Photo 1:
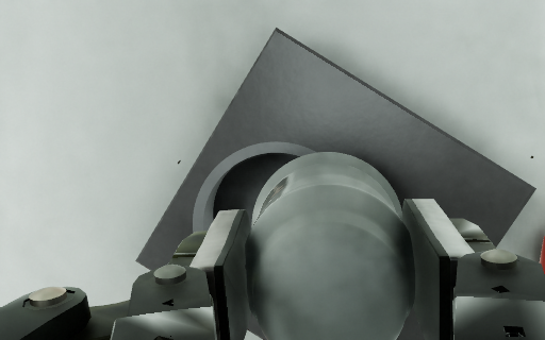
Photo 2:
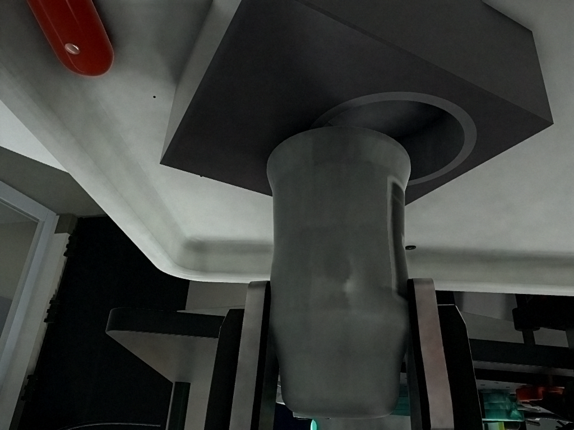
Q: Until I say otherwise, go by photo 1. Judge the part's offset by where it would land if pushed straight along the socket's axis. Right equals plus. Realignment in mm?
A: -15.3 mm

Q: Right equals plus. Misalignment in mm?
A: 15.3 mm

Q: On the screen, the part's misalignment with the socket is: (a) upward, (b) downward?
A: (a) upward

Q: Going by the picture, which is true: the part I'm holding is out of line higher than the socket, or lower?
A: higher
